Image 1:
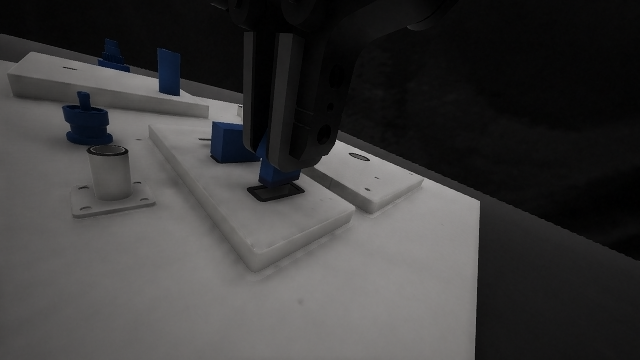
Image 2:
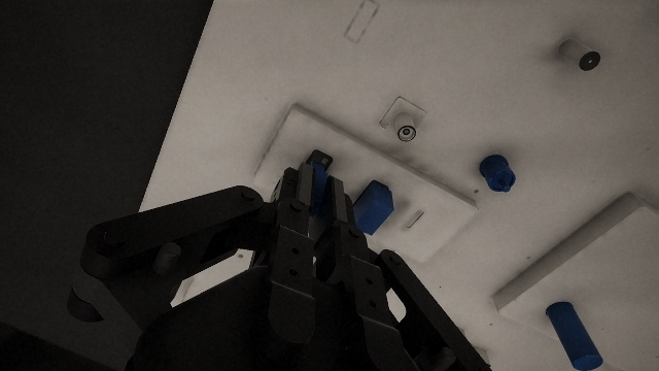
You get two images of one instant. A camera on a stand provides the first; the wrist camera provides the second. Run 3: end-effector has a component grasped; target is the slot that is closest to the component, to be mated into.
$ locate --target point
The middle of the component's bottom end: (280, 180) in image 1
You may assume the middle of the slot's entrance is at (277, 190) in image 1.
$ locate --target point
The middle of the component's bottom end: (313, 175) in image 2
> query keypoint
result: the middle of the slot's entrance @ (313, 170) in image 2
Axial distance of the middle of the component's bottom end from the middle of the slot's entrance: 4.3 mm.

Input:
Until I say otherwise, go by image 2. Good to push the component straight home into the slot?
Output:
Not yet. Roll the component 10° clockwise, as seen from its back end. Then slide it straight in.
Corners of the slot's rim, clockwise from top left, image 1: (252, 189), (289, 183), (300, 190), (262, 199)
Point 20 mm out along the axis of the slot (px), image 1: (287, 144)
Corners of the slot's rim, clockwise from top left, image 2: (316, 153), (329, 159), (311, 186), (298, 180)
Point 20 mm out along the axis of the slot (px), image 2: (310, 192)
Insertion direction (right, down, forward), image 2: [0.05, -0.57, 0.82]
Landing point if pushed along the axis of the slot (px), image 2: (314, 170)
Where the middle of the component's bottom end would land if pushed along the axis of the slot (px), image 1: (278, 189)

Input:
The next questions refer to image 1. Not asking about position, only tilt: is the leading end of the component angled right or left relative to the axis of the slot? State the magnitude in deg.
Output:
Right, 1°
